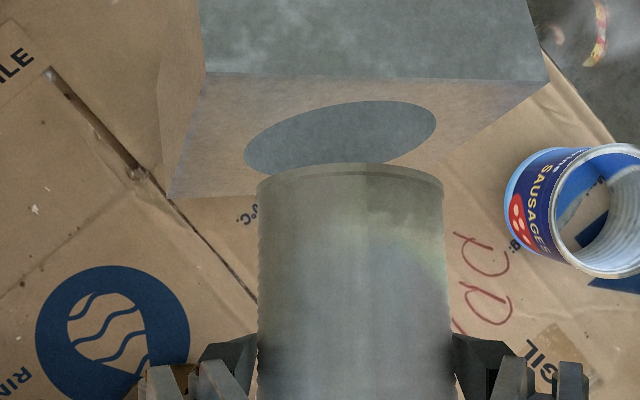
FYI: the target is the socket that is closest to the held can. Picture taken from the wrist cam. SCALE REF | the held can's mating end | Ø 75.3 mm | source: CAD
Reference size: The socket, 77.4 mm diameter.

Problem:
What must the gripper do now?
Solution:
Tilt the held can's tail end 9° right, pivoting on its leading end. Shift the held can 7.1 mm towards the camera. Then slide it straight in.
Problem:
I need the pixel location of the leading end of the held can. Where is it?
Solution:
[348, 193]
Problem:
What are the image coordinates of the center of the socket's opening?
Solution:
[339, 144]
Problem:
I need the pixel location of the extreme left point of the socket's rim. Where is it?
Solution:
[245, 162]
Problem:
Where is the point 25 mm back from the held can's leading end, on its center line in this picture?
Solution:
[349, 254]
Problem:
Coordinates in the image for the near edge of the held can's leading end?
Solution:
[343, 161]
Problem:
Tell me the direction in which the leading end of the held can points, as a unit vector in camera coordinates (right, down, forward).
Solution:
[0.00, -0.96, 0.28]
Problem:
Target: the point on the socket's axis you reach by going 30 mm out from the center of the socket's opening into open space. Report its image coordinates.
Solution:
[353, 216]
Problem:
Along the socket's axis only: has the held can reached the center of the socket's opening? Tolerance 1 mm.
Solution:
no
